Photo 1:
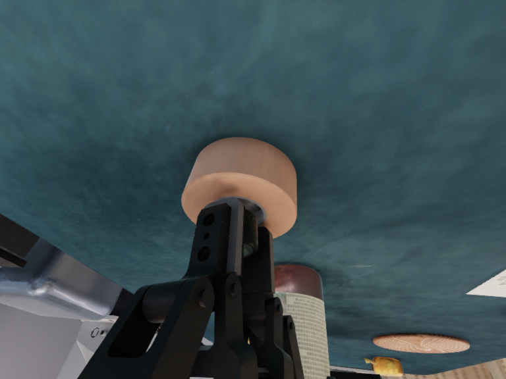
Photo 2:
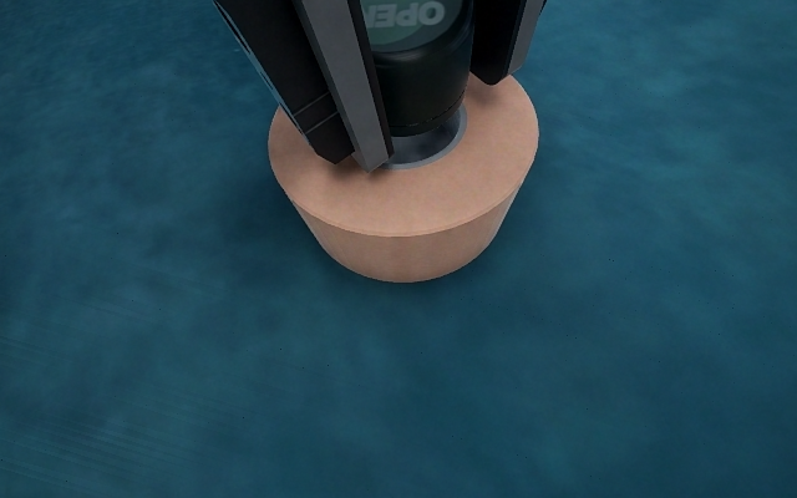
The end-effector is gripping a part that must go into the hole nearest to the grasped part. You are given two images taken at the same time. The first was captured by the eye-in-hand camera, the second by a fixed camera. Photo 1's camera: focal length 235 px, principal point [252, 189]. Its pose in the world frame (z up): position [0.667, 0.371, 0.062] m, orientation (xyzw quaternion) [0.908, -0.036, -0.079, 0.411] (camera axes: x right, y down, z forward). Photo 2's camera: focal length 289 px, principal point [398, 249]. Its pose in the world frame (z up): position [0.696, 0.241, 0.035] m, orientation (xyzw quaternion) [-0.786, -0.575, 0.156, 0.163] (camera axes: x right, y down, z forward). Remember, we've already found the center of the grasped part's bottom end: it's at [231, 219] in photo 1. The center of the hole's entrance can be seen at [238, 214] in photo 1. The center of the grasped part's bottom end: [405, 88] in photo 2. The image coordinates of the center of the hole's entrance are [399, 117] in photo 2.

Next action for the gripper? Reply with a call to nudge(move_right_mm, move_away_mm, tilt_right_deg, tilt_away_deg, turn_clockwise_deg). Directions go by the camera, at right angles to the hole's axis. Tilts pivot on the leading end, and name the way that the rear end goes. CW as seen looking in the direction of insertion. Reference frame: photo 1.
nudge(3.2, 1.7, -8, -3, 0)
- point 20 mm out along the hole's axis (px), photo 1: [232, 243]
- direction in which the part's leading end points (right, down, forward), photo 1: [-0.01, -0.80, 0.60]
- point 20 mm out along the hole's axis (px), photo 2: [394, 33]
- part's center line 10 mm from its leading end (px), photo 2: [401, 49]
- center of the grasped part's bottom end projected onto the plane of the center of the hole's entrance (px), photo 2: [406, 109]
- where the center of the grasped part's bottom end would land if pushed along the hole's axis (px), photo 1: [233, 211]
